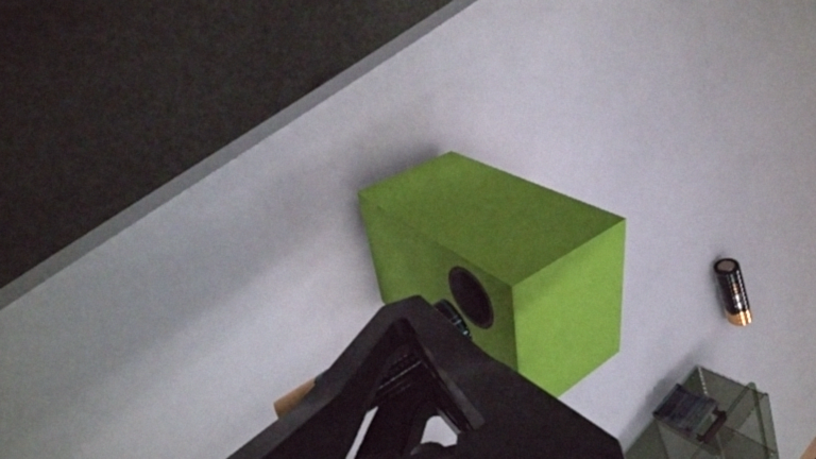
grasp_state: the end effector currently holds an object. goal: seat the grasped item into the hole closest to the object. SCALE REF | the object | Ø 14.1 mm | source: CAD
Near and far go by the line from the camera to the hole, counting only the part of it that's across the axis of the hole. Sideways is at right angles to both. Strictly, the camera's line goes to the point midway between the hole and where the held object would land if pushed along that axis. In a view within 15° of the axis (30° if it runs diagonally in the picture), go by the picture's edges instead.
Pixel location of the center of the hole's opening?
(470, 297)

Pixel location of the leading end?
(458, 320)

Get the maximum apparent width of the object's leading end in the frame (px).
56

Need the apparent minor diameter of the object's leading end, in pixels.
13

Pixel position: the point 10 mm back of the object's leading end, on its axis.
(425, 341)

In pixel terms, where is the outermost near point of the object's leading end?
(464, 317)

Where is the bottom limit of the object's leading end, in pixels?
(472, 344)

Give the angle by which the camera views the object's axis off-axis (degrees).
76

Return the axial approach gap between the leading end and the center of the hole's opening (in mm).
8

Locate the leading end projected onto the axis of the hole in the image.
(446, 311)

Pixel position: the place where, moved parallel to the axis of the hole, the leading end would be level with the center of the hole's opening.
(482, 306)

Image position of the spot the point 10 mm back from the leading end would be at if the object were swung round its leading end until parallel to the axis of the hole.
(426, 339)

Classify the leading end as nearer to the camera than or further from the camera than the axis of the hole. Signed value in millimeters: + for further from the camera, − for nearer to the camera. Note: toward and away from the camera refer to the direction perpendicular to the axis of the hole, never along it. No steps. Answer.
-3

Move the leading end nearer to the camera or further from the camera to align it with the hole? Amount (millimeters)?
3 mm further

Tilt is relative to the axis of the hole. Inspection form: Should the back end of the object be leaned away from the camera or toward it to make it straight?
The back end should be leaned 11° toward the camera.

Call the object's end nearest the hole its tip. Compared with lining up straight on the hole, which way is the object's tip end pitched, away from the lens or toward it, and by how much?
Toward the lens, 11°

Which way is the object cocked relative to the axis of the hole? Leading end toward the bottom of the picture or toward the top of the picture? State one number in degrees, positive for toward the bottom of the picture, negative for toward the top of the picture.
-1
